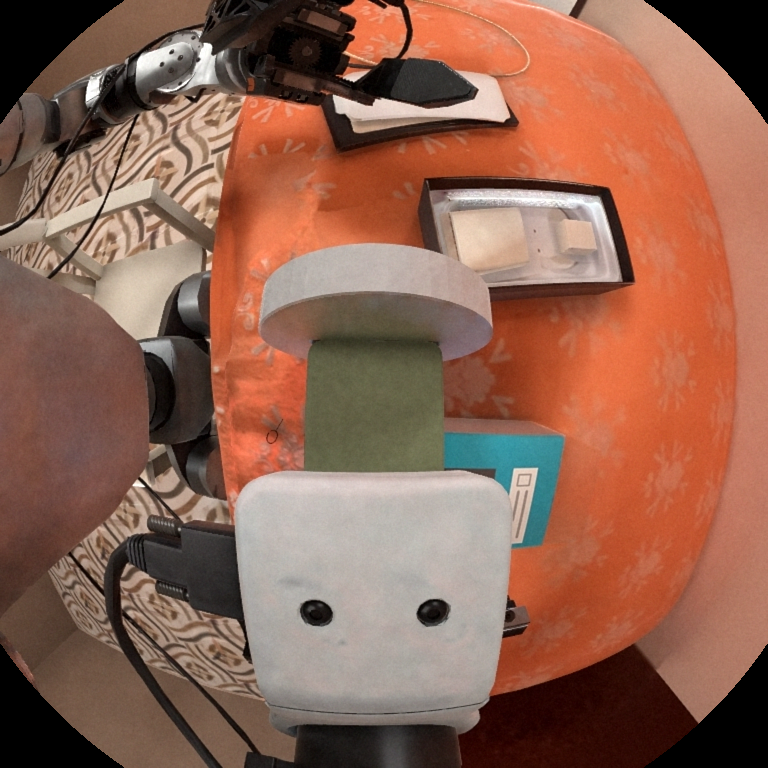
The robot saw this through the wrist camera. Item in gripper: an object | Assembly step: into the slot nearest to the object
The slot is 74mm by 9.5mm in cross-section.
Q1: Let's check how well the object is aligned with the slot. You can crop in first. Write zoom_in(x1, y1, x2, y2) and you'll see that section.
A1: zoom_in(250, 290, 470, 510)
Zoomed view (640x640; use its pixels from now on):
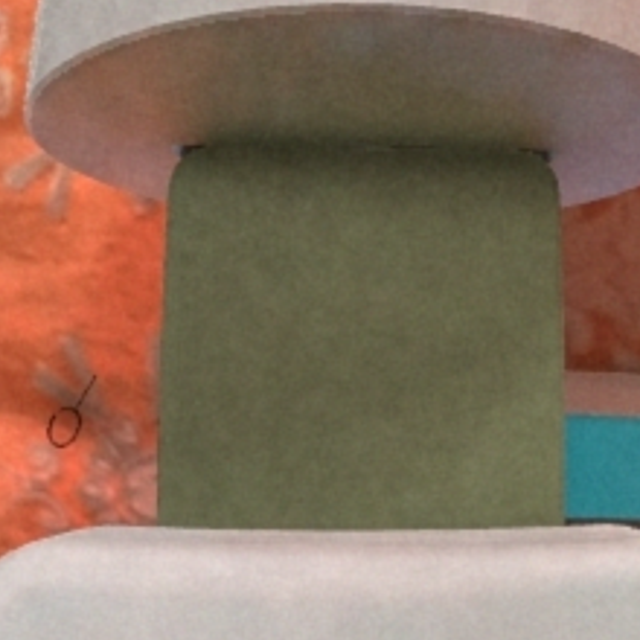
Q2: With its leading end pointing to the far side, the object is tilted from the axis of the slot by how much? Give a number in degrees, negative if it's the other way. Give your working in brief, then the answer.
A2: If it were straight, the object would be seen about 73° from end-on
It's seen about 72° from end-on
Its tail end leans 73 - 72 = 1° to the near side, so its leading end points to the far side
Answer: 1
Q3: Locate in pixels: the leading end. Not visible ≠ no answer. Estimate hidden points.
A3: [364, 149]
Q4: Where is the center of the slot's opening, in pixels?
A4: [365, 152]
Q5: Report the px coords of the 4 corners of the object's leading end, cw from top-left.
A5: [186, 142], [542, 146], [534, 159], [193, 155]
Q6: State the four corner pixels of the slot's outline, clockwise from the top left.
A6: [168, 144], [561, 150], [551, 164], [177, 158]
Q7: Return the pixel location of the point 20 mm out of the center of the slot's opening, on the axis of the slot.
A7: [363, 256]
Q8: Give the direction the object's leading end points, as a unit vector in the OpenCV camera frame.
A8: [0.01, -0.98, 0.17]
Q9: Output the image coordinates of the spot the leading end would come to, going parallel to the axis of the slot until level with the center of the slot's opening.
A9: [364, 148]
